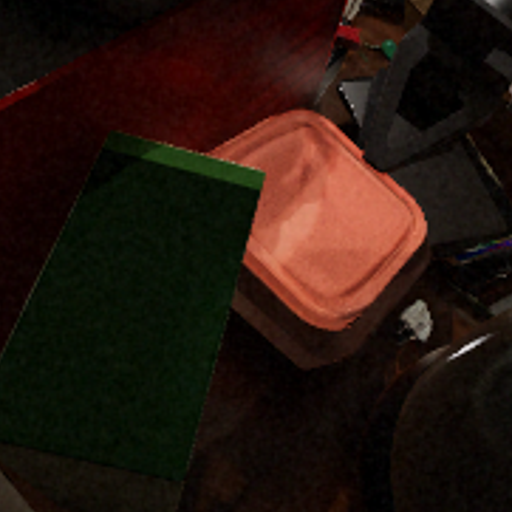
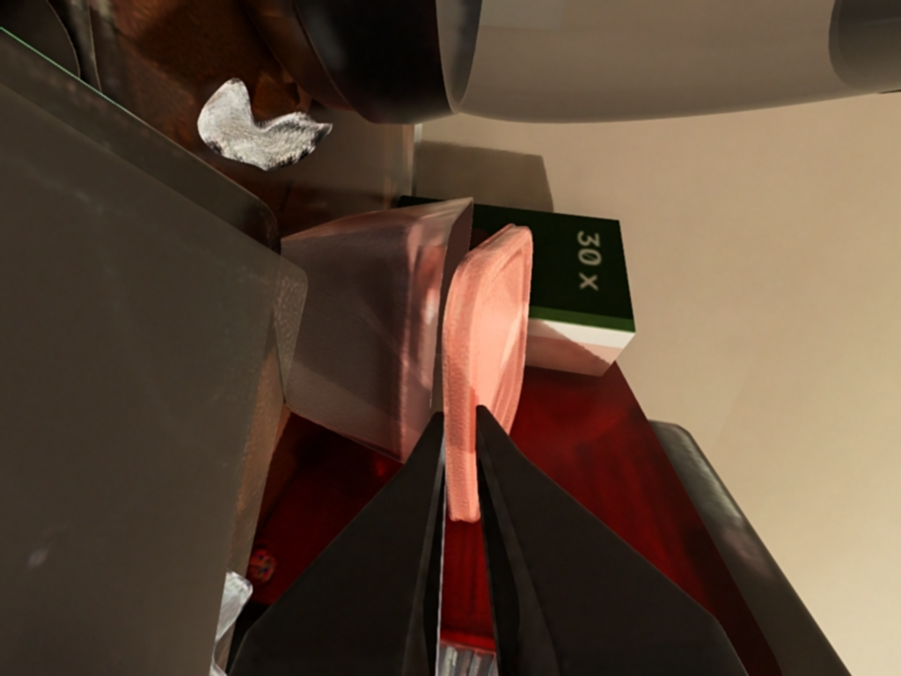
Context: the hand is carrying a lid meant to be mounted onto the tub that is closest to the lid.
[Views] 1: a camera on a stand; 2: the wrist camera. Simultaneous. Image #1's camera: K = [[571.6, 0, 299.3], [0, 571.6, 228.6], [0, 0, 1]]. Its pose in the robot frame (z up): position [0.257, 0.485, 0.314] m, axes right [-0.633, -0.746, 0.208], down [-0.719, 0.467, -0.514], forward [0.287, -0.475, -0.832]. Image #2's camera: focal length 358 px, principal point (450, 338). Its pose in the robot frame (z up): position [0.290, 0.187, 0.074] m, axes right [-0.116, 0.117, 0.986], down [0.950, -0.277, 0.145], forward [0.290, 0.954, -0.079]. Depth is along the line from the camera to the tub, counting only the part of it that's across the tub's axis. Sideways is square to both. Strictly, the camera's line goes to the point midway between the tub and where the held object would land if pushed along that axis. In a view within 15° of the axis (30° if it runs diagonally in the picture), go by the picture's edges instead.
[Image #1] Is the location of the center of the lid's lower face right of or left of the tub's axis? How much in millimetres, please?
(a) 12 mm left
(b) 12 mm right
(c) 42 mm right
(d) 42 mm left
a
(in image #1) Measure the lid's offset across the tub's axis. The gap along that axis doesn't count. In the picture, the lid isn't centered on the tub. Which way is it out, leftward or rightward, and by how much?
Leftward, 12 mm
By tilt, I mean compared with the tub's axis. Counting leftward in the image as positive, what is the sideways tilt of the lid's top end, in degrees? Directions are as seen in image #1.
-10.2°
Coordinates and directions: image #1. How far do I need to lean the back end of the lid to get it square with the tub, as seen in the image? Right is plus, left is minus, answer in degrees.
-10.2°
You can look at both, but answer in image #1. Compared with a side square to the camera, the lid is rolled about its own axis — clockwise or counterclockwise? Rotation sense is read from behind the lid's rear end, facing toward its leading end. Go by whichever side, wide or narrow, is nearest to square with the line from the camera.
Clockwise
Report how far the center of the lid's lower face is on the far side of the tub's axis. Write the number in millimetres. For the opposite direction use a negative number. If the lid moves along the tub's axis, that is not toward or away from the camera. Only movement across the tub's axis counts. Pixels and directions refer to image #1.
6
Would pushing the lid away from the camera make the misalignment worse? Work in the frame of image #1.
Yes
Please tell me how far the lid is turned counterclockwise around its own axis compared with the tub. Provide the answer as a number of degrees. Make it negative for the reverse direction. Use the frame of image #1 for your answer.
0.1
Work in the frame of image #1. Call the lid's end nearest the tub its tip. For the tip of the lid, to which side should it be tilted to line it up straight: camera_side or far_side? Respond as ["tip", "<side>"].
["tip", "far_side"]
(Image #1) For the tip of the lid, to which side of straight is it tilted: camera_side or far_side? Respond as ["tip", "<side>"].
["tip", "camera_side"]
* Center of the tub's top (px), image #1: (322, 246)
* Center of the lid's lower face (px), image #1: (312, 210)
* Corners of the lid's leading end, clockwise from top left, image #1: (163, 184), (297, 105), (431, 230), (332, 350)
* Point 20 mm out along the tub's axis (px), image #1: (331, 226)
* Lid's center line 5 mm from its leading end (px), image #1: (316, 204)
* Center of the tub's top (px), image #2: (452, 323)
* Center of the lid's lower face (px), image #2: (488, 358)
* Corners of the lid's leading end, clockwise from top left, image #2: (438, 273), (517, 217), (508, 391), (448, 547)
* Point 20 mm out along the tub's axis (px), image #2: (498, 329)
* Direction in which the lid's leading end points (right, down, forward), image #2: [-0.94, -0.13, 0.32]
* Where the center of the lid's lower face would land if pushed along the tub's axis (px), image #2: (449, 352)
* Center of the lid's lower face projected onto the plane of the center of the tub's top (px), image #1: (305, 227)
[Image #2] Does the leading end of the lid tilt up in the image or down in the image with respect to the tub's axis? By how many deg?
0.5° down
